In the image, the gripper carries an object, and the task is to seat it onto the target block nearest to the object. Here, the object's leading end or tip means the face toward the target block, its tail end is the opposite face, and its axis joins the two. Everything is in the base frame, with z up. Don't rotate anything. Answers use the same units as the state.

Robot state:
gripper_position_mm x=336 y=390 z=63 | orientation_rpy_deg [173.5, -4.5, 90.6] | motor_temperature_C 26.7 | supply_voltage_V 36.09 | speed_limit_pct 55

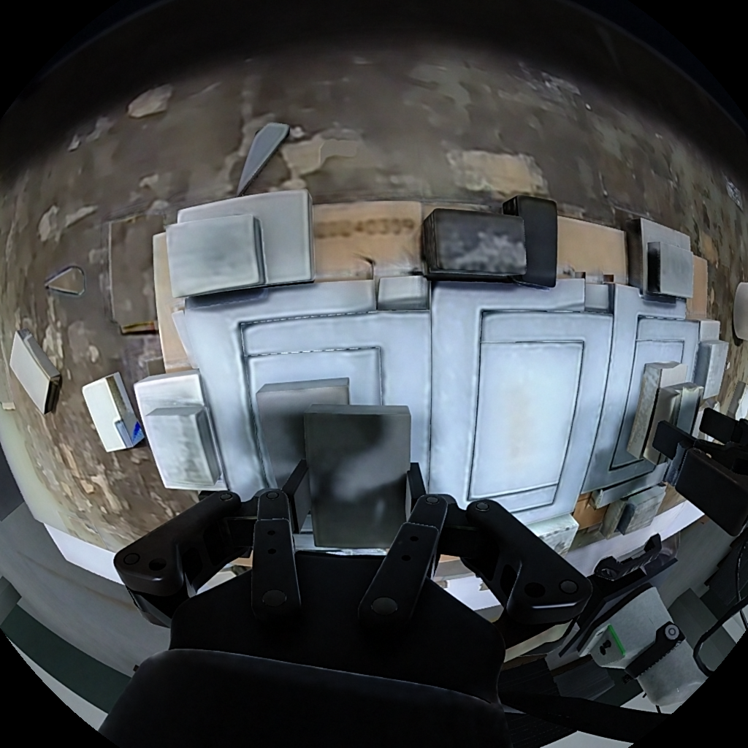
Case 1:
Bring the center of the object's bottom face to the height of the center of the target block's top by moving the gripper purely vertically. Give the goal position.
x=336 y=390 z=51
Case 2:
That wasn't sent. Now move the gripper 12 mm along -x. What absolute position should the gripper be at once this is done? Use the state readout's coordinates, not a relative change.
x=324 y=390 z=63
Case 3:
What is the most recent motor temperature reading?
26.7 C
